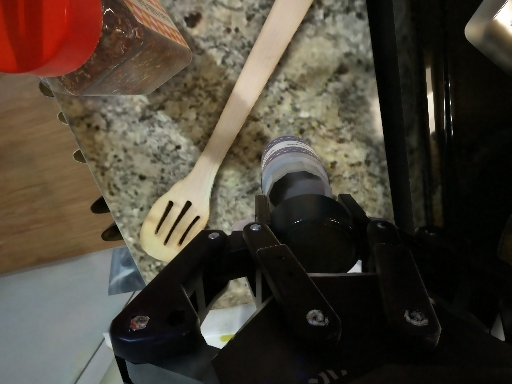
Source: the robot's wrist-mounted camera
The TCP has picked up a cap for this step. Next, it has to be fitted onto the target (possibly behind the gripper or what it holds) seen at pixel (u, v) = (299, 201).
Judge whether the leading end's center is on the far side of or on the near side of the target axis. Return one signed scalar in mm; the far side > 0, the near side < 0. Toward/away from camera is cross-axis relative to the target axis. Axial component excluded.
10.0

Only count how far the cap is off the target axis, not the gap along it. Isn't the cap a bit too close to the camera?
No

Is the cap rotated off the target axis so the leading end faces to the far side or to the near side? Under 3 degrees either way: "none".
near side

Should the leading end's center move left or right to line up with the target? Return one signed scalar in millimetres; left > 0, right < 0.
0.0
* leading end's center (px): (306, 226)
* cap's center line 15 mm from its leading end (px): (312, 246)
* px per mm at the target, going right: 1.7
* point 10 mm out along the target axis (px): (301, 207)
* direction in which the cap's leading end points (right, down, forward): [-0.02, -0.53, 0.85]
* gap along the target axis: 13.8 mm
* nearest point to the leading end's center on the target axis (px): (302, 210)
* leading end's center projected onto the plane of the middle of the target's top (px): (303, 216)
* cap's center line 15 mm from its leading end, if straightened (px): (311, 240)
